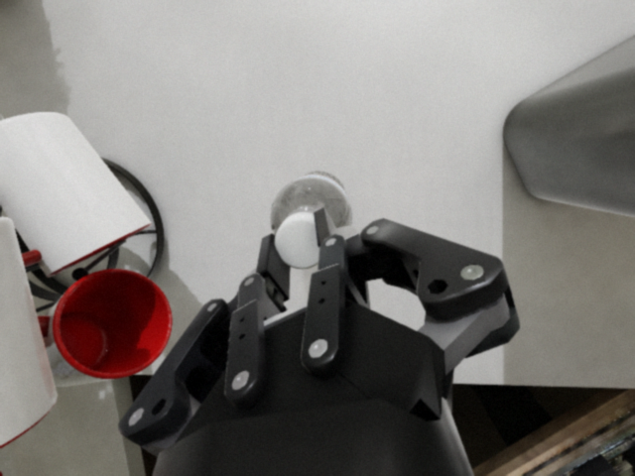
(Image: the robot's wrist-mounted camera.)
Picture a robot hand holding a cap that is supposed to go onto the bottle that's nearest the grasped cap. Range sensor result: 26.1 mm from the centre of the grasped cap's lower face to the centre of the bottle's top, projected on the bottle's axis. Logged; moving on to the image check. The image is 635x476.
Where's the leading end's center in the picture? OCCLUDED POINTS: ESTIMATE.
(303, 237)
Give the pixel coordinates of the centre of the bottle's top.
(306, 231)
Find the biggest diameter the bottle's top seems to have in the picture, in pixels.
48
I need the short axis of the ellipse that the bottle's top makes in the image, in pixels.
46
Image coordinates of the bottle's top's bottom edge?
(306, 254)
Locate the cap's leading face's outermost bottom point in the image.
(303, 262)
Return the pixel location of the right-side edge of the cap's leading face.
(329, 238)
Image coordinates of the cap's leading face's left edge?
(277, 237)
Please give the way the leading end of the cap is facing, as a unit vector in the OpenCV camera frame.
[0.05, -0.24, 0.97]
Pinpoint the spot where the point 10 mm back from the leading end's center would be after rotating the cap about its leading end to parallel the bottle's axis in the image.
(301, 242)
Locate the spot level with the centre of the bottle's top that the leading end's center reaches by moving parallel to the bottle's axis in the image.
(307, 228)
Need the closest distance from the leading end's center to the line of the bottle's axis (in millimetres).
1.9
